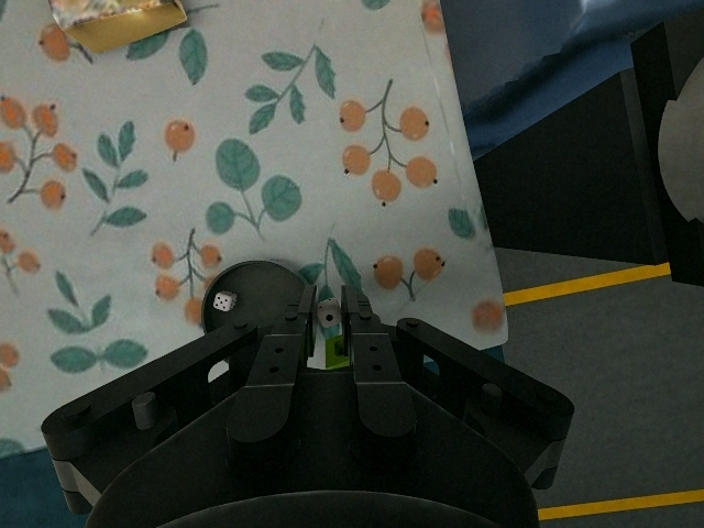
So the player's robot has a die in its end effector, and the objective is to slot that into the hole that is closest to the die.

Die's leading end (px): (333, 321)
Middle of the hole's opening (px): (345, 345)
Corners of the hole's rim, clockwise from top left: (334, 341), (355, 334), (357, 349), (334, 357)
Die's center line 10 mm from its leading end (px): (326, 306)
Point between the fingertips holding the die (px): (329, 306)
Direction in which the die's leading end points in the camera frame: [0.37, 0.88, 0.31]
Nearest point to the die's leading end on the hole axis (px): (333, 319)
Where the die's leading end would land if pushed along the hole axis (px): (346, 348)
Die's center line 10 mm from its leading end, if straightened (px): (327, 307)

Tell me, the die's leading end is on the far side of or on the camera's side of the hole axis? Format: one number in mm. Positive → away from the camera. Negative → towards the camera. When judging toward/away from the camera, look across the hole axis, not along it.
-2.5

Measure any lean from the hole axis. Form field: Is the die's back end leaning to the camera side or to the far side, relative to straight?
The back end leans 6° to the far side.

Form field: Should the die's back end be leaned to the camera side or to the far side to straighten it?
The back end should be leaned 6° to the camera side.
